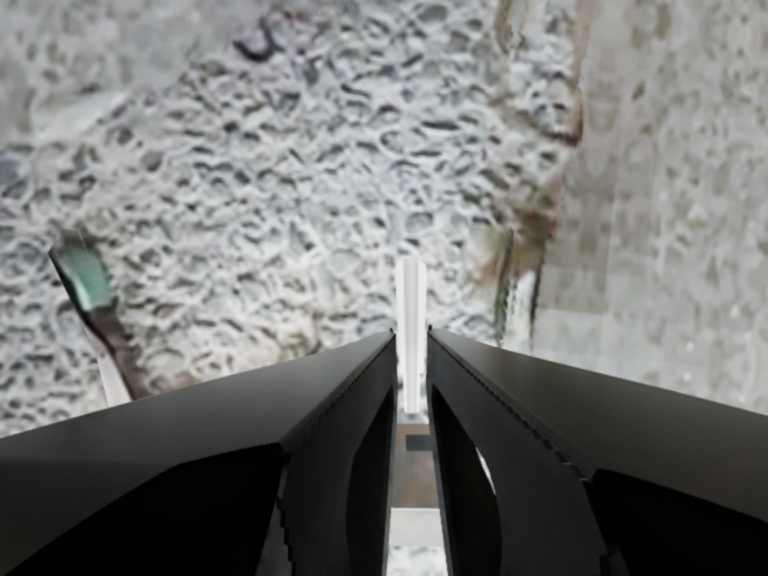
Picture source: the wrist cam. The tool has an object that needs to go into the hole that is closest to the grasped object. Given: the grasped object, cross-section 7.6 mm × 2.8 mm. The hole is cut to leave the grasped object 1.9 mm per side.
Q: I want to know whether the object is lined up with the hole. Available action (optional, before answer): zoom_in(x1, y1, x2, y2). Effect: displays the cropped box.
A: zoom_in(340, 330, 480, 470)
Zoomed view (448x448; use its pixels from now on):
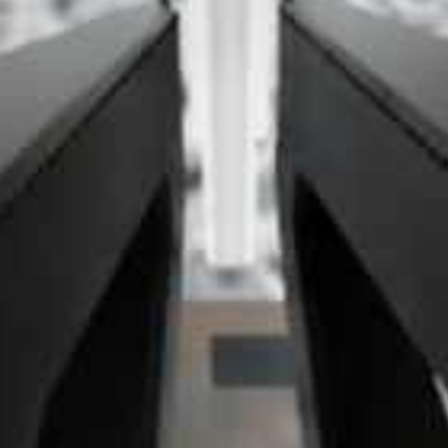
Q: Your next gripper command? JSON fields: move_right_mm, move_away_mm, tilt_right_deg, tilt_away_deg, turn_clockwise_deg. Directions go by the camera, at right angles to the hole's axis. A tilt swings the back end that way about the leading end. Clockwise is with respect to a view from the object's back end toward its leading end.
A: {"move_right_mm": 3.1, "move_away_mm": -2.9, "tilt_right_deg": 0, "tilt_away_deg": 3, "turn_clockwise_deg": 0}
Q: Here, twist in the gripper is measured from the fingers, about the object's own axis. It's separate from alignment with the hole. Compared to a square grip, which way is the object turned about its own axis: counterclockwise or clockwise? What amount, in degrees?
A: 1 degree counterclockwise
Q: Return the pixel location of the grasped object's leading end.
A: [229, 253]
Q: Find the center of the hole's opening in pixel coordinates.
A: [255, 360]
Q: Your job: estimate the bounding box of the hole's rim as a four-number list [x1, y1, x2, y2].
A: [209, 334, 303, 387]
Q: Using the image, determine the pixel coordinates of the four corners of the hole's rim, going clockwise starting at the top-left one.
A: [209, 334], [297, 334], [303, 387], [211, 387]
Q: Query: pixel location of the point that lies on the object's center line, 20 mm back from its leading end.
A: [228, 151]
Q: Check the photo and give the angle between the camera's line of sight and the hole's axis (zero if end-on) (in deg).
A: 27
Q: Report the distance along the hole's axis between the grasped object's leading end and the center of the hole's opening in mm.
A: 19 mm
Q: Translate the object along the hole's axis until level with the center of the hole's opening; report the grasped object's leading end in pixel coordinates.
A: [231, 336]
